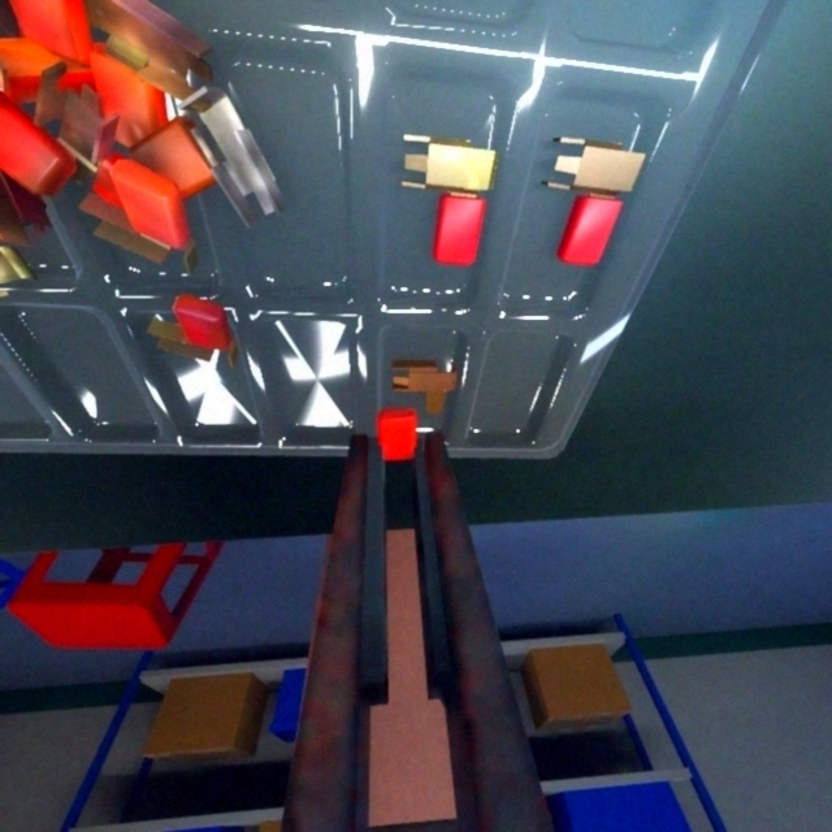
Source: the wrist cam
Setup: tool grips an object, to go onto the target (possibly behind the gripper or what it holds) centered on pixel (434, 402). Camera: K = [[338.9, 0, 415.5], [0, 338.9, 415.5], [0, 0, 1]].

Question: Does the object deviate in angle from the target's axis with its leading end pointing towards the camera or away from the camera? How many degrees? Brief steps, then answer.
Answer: If it were straight, the object would be seen about 41° from end-on
It's seen about 34° from end-on
Its tail end leans 41 - 34 = 7° towards the camera, so its leading end points away from the camera
Final answer: 7° away

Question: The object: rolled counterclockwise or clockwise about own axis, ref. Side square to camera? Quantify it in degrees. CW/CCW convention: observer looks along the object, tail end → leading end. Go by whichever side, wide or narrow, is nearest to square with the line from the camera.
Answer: 2° clockwise

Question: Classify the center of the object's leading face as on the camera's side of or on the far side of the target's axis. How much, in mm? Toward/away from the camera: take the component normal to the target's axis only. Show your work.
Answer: Leading end at [396, 429], target at [434, 402]
Gap along the axis ≈ 13.7 mm
Pushed straight on, it lands at [395, 393]
Its miss has a component of 12.9 px towards the camera
Scale that way ≈ 3.15 px/mm
Offset = 12.9 / 3.15 = 4.1 mm
Final answer: 4.1 mm to the camera's side

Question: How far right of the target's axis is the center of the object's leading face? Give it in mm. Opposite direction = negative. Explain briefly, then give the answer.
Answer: Leading end at [396, 429], target at [434, 402]
Gap along the axis ≈ 13.7 mm
Pushed straight on, it lands at [395, 393]
Its miss has a component of 37.6 px left
Scale that way ≈ 3.9 px/mm
Offset = 37.6 / 3.9 = 9.6 mm
Final answer: -9.6

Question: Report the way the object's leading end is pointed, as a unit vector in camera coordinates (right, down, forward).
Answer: [-0.08, -0.53, 0.84]
